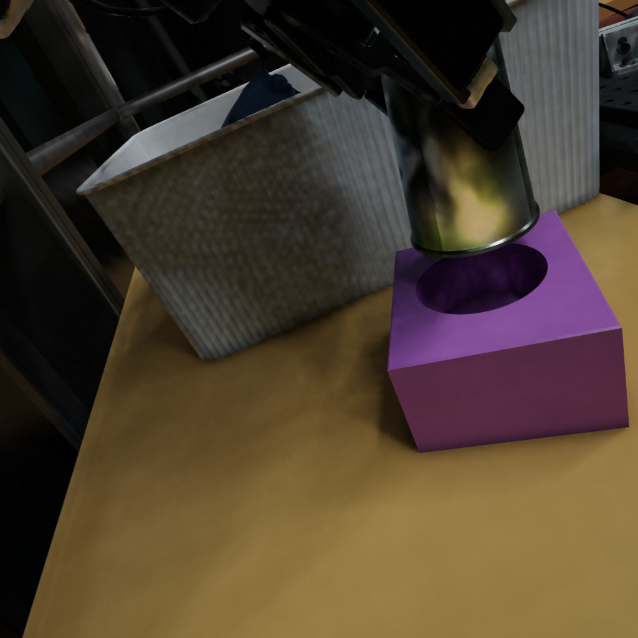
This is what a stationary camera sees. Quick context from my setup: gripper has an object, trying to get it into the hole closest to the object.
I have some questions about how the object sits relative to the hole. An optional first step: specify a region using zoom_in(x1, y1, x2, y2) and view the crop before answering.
zoom_in(350, 90, 620, 360)
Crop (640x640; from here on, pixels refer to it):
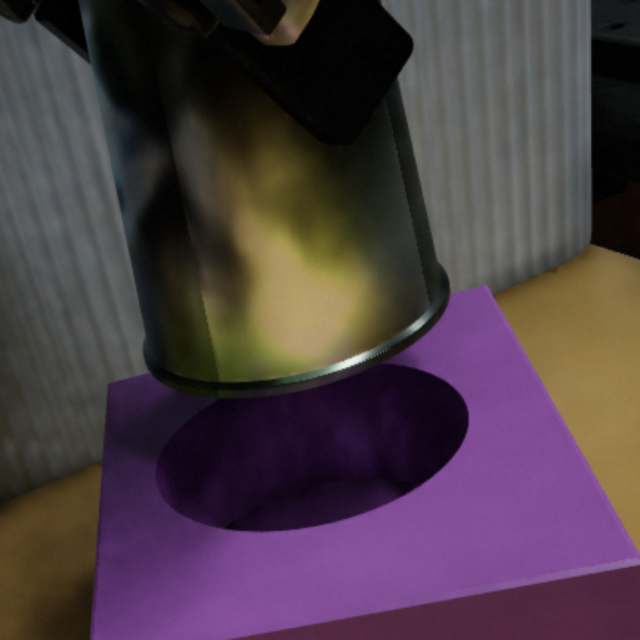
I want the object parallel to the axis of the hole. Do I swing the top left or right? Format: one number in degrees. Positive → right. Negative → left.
-1.1
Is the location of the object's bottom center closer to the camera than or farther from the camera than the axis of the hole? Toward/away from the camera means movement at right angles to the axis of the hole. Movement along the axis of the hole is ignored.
Farther
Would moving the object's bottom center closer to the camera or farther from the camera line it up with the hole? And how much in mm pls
18 mm closer
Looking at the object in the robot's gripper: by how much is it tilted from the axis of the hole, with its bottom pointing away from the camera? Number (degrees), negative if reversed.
0.8
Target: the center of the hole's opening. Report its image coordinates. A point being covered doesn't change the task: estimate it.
(304, 440)
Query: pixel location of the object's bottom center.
(289, 319)
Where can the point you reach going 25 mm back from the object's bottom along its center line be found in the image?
(268, 216)
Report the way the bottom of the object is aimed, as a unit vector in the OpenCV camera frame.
[0.34, 0.79, 0.51]
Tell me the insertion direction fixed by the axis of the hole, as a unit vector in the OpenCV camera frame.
[0.36, 0.79, 0.50]
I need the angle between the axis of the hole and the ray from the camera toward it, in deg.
59.1
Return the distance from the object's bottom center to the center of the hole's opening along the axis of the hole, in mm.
22
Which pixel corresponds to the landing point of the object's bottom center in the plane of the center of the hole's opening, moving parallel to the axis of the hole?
(308, 400)
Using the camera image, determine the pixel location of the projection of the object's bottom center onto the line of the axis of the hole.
(284, 357)
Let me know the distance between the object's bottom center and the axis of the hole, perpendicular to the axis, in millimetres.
18
